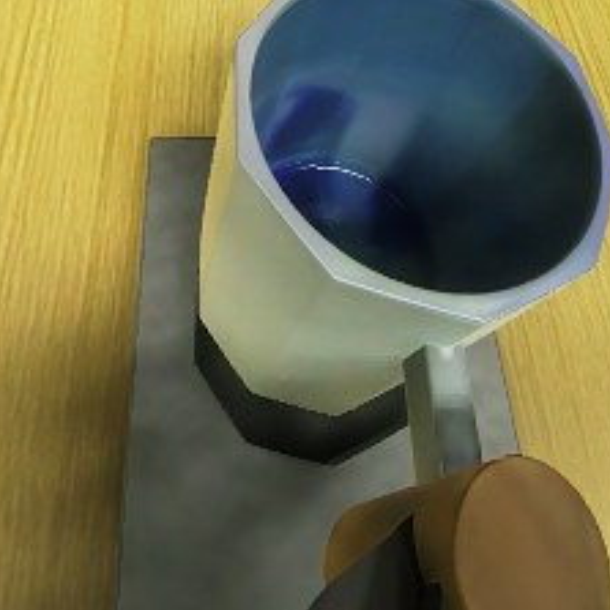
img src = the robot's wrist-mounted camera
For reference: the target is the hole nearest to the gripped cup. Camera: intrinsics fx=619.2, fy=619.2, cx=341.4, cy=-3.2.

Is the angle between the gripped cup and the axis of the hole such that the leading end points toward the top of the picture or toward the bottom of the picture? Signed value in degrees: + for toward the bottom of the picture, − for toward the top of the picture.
7
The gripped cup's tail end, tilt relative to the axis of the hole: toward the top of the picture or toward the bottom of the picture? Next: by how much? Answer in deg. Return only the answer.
Up, 7°
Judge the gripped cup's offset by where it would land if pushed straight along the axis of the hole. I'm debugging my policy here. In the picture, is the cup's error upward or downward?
Upward
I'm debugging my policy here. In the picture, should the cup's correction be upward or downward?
Downward
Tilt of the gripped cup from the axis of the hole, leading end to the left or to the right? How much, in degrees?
Left, 3°
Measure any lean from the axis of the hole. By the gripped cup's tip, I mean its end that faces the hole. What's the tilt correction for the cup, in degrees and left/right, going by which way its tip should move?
3° right
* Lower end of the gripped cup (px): (322,267)
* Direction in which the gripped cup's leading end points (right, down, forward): [-0.24, 0.65, 0.72]
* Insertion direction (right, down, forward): [-0.19, 0.56, 0.81]
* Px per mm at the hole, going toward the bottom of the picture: 3.3
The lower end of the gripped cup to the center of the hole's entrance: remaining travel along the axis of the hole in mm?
Can't tell exactly from nearly end-on: probably 3 to 27 mm. A side view would settle it.
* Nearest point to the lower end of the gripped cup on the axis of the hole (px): (329,299)
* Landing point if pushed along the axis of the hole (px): (315,275)
